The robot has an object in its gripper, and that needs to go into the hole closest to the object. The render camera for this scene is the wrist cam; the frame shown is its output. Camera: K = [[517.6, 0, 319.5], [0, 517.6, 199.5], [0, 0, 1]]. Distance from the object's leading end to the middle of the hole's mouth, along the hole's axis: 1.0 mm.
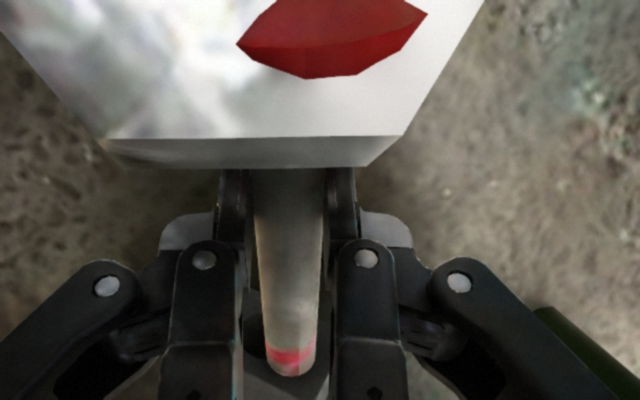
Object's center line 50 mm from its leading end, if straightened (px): (304, 271)
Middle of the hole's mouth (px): (265, 335)
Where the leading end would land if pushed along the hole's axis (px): (290, 356)
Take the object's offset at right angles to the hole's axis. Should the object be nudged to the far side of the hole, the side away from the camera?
Yes
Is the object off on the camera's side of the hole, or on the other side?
the camera's side
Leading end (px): (290, 354)
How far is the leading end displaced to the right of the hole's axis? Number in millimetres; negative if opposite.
10.9
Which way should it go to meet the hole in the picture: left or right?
Left
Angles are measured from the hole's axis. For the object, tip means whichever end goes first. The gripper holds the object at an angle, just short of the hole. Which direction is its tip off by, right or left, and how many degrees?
Right, 6 degrees
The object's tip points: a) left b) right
b
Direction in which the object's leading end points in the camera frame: [-0.02, 0.74, 0.68]
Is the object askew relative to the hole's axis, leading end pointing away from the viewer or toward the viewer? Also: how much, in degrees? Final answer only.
Away, 2°
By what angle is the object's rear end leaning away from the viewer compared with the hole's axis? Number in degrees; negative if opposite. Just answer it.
-2
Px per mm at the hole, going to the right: 2.5
